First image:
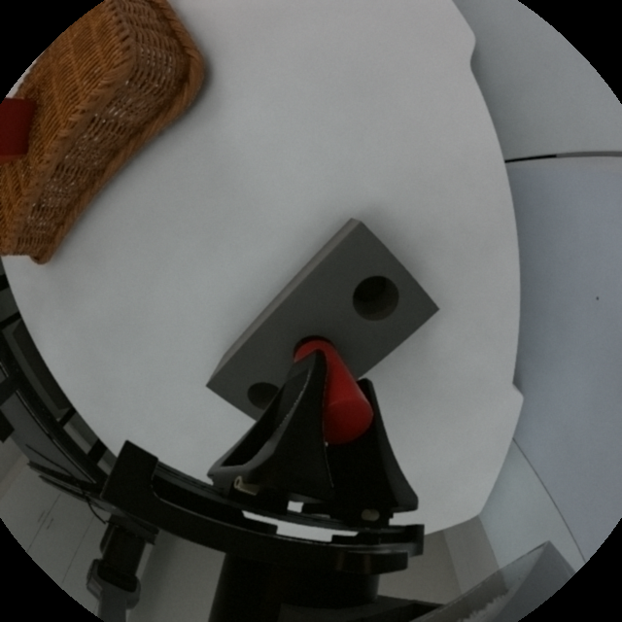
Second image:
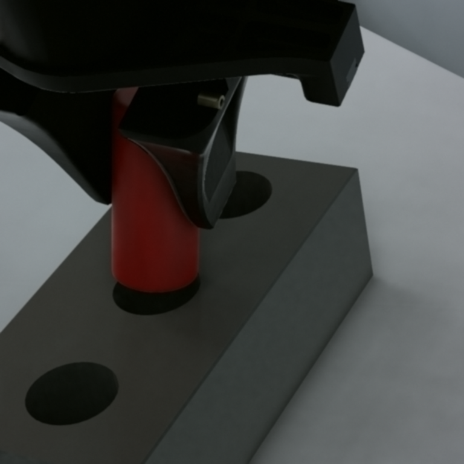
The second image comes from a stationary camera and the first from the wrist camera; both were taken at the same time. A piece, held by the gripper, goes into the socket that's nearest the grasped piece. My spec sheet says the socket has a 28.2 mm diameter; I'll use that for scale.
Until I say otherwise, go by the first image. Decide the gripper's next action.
Tilt the piece's back end 13 deg left and 5 deg away from the camera, pivoting on its leading end. Then slide it straight in.
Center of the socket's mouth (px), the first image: (315, 354)
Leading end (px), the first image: (315, 359)
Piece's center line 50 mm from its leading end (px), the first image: (338, 409)
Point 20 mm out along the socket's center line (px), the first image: (314, 373)
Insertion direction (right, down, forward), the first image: [0.03, -0.39, 0.92]
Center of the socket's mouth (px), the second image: (156, 287)
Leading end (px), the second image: (154, 273)
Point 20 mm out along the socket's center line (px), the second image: (144, 236)
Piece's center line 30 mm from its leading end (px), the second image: (156, 186)
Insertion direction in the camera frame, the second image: [0.16, 0.81, 0.57]
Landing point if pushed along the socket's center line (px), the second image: (158, 287)
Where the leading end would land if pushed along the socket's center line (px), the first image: (315, 354)
